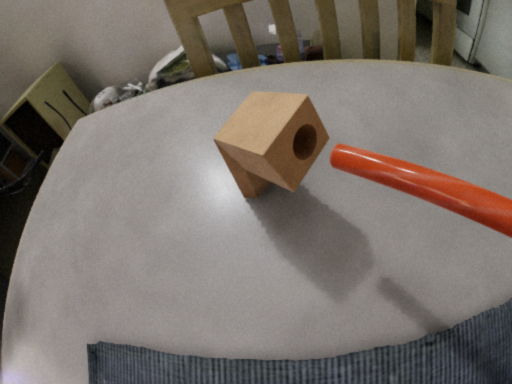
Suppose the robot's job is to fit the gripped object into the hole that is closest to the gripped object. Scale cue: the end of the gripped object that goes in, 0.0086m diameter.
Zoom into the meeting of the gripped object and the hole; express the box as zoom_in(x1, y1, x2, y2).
zoom_in(270, 60, 430, 220)
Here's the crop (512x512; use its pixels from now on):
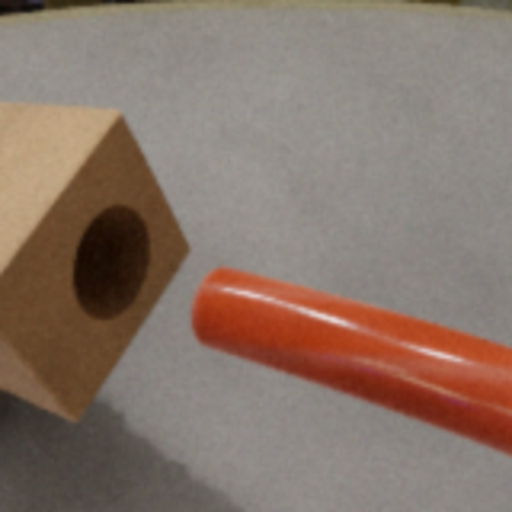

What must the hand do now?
It's lined up and straight, so slide it straight in.
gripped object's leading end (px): [213, 306]
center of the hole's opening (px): [113, 263]
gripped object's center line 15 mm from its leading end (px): [341, 344]
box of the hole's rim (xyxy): [73, 204, 149, 320]
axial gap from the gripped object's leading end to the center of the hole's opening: 0.0129 m
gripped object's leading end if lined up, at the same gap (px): [209, 289]
